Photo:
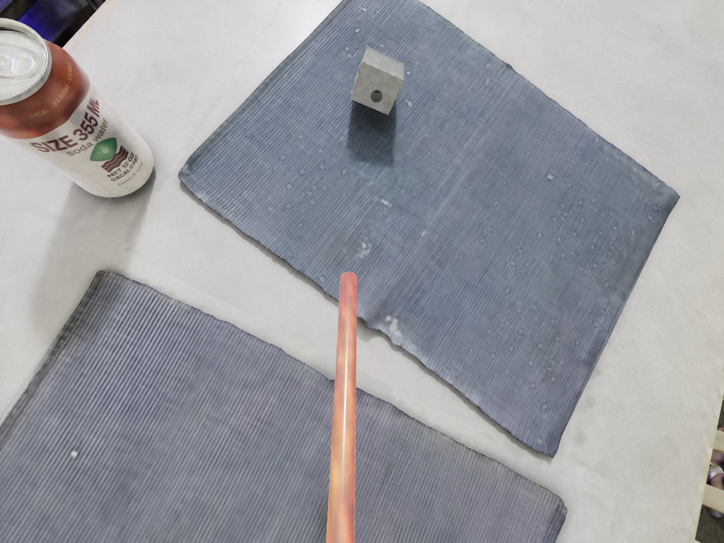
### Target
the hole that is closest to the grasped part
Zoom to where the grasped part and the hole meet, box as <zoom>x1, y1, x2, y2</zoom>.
<zoom>210, 50, 580, 420</zoom>
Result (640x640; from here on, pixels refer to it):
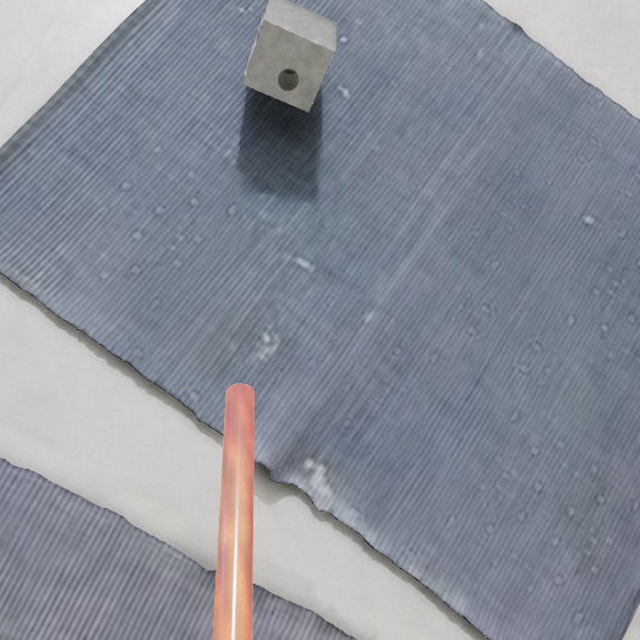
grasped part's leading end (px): [240, 392]
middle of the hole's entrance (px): [288, 79]
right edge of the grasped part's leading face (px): [254, 393]
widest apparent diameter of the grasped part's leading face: 29 px
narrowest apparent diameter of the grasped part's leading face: 19 px
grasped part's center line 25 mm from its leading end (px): [238, 462]
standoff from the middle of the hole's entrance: 214 mm
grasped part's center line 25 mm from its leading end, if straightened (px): [229, 463]
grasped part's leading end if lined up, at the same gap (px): [241, 386]
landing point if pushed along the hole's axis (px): [287, 85]

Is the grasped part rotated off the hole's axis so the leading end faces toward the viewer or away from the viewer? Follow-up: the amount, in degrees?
2 deg away

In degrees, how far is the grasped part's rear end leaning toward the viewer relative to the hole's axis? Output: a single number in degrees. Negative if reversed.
2

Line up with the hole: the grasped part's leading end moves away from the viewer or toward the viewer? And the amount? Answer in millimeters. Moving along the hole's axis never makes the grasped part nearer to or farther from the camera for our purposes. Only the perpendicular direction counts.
3 mm toward

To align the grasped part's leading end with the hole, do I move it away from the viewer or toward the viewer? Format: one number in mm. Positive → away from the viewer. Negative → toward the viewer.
-3

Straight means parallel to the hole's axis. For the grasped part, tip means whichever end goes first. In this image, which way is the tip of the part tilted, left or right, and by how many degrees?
Left, 5 degrees

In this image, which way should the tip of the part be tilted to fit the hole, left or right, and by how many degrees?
Right, 5 degrees
